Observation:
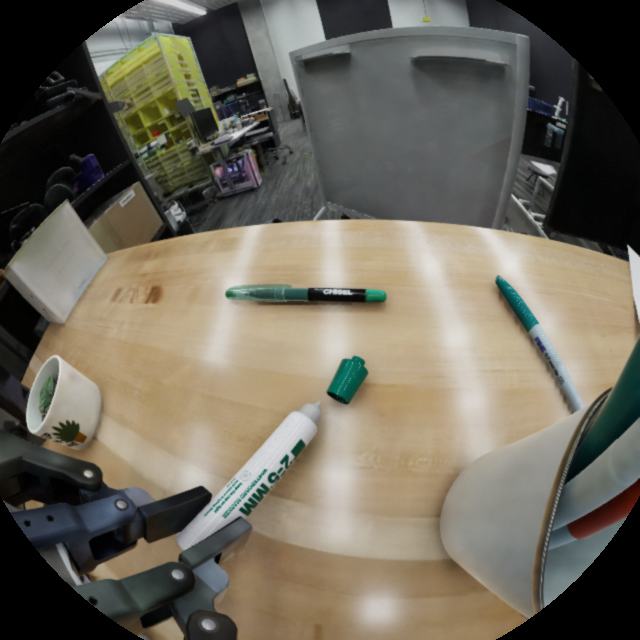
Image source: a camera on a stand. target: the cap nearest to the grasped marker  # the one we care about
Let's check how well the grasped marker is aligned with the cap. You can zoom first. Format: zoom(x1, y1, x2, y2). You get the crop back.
zoom(270, 360, 380, 470)
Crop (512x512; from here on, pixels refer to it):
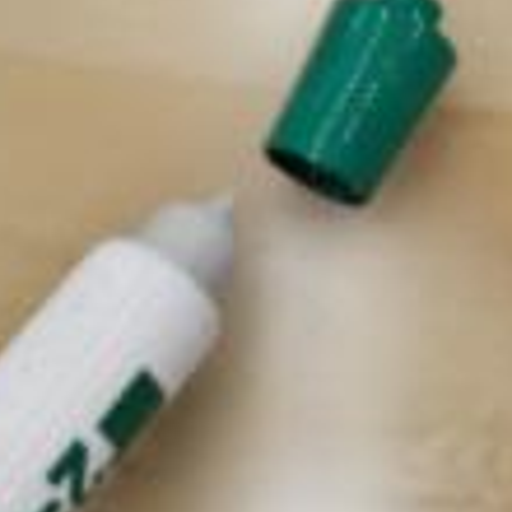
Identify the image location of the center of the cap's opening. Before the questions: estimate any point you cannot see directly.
(314, 177)
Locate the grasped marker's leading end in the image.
(232, 195)
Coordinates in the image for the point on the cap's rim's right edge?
(363, 204)
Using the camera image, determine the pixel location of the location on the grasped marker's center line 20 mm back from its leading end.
(137, 315)
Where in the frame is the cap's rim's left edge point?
(265, 150)
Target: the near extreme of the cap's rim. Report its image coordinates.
(322, 167)
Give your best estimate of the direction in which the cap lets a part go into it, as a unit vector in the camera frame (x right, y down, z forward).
[0.50, -0.75, 0.44]
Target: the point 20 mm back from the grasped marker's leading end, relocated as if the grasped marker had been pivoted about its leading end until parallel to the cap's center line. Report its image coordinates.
(147, 333)
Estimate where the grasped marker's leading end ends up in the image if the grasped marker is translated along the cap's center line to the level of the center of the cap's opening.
(259, 150)
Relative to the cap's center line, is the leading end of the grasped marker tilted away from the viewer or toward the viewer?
away
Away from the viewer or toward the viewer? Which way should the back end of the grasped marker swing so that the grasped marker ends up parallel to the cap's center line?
away
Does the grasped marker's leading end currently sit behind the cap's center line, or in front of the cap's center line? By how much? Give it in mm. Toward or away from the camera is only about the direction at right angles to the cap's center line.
Unclear from this view: somewhere between 2.0 mm in front and 9.0 mm behind. A closer look or another angle would help.
